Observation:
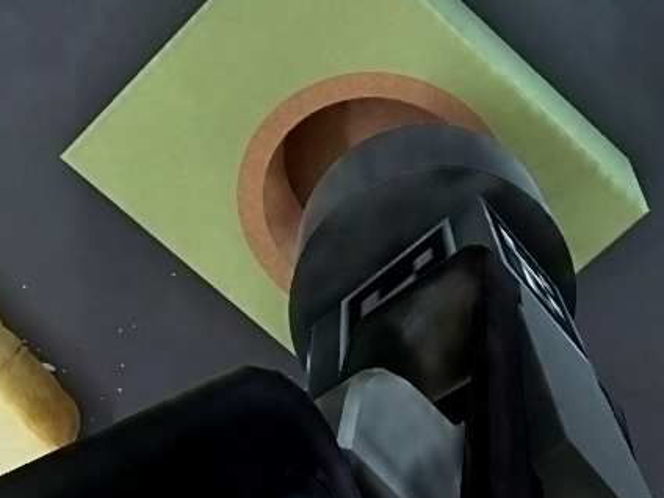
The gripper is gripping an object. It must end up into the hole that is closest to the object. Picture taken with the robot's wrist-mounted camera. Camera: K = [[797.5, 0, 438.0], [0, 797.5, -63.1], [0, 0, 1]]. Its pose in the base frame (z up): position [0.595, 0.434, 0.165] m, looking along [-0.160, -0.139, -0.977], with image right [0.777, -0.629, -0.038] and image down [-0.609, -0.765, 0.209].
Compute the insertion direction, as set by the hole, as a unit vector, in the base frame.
[0.00, 0.00, -1.00]
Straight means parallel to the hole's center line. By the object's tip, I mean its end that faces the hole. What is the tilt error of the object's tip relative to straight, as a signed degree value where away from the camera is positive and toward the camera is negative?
+7°
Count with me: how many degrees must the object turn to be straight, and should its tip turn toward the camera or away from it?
7 degrees, toward the camera.
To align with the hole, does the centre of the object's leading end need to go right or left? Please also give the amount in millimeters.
9.8 mm left
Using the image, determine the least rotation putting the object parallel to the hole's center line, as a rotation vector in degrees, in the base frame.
[0, -10, 0]
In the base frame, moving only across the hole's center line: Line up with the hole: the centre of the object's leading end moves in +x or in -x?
-x
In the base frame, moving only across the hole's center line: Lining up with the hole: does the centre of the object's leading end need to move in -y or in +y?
+y
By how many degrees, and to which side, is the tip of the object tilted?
7° to the left
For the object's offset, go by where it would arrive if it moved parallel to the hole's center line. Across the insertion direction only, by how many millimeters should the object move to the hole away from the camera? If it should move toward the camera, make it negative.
+7.0 mm
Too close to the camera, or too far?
Too close.
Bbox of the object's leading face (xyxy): [298, 122, 546, 361]
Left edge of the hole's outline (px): [263, 185]
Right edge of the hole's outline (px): [488, 221]
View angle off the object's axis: 27°
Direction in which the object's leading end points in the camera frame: [-0.11, -0.10, 0.99]
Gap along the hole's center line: 21.3 mm
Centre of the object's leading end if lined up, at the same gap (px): [361, 271]
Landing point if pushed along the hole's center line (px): [430, 179]
